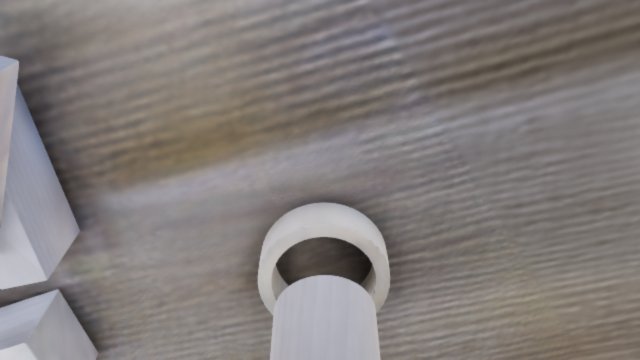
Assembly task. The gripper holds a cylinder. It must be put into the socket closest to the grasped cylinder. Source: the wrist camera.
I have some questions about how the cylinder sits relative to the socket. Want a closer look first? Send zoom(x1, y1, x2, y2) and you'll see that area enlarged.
zoom(240, 170, 430, 360)
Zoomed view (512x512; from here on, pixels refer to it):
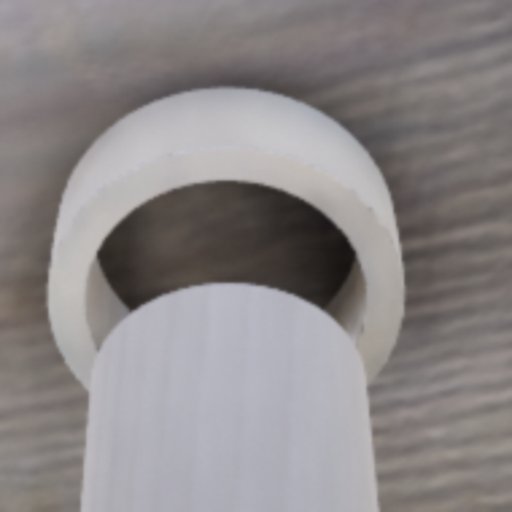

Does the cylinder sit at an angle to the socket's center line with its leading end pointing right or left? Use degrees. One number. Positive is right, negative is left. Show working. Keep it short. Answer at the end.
Leading end at [228, 388]
10 mm back along its center line: [228, 454]
If it were straight, that would be at [228, 445]
The difference has a component of 0.5 px right
At about 9.45 px/mm, that's 0.5 / 9.45 = 0.1 mm
Its rear end leans asin(0.1 / 10) = 1° that way, so its leading end points left
=> -1

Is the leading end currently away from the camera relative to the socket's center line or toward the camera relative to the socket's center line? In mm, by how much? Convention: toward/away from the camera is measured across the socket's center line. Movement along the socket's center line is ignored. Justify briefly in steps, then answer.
Leading end at [228, 388], socket at [225, 302]
Gap along the axis ≈ 13.7 mm
Pushed straight in, it lands at [228, 318]
Its miss has a component of 15.7 px away from the camera
Scale that way ≈ 7.19 px/mm
Offset = 15.7 / 7.19 = 2.2 mm
=> away, 2.2 mm

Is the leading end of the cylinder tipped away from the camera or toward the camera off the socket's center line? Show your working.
If it were straight, the cylinder would be seen about 36° from end-on
It's seen about 43° from end-on
Its rear end leans 43 - 36 = 7° away from the camera, so its leading end points toward the camera
=> toward
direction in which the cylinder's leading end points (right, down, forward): [0.00, -0.54, 0.84]
